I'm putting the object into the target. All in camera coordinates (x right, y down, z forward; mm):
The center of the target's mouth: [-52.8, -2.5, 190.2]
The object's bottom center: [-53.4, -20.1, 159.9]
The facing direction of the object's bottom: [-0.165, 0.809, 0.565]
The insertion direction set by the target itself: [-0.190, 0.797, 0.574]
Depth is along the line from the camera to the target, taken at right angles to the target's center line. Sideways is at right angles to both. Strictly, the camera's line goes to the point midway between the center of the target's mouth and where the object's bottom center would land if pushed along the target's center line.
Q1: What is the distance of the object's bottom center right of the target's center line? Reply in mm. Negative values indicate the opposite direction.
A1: -9.7
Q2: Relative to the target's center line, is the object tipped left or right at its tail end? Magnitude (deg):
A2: left, 1°
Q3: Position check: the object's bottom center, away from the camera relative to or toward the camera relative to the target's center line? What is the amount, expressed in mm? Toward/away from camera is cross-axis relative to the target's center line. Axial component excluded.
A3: toward, 12.4 mm
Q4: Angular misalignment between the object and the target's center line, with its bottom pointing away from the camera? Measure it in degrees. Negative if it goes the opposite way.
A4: -1
